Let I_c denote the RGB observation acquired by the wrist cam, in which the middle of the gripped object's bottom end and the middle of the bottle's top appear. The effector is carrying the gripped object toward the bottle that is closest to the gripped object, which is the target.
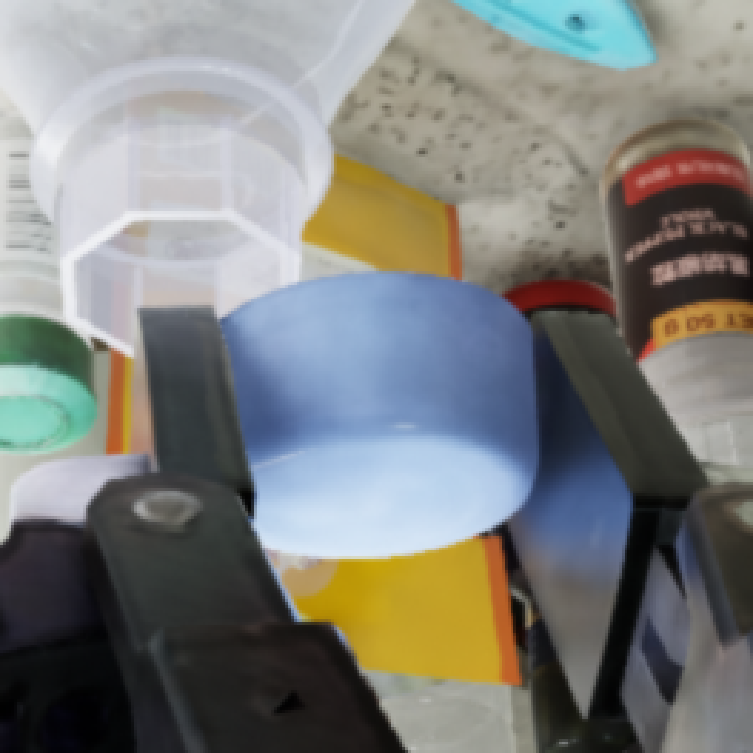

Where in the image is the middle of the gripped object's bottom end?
(360, 357)

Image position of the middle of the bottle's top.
(179, 288)

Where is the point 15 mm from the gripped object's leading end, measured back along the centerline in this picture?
(369, 499)

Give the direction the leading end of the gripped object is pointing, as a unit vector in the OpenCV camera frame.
[0.01, -0.93, 0.36]

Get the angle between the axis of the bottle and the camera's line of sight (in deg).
52 deg

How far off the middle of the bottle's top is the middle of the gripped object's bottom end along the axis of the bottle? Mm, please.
15.5 mm

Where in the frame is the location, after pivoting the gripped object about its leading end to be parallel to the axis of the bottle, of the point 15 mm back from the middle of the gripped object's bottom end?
(369, 490)

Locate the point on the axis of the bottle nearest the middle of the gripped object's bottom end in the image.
(180, 411)

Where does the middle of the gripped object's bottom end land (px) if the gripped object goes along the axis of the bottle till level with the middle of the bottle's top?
(352, 230)

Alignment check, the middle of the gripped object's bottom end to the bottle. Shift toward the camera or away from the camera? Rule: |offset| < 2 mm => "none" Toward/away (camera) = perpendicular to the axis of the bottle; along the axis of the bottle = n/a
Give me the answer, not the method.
away

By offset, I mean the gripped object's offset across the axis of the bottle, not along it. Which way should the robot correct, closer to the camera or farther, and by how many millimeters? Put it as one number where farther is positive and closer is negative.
+7.7 mm

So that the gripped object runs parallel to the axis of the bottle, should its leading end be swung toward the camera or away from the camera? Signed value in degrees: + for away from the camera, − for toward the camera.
7

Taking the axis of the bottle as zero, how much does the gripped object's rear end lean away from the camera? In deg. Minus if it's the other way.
7
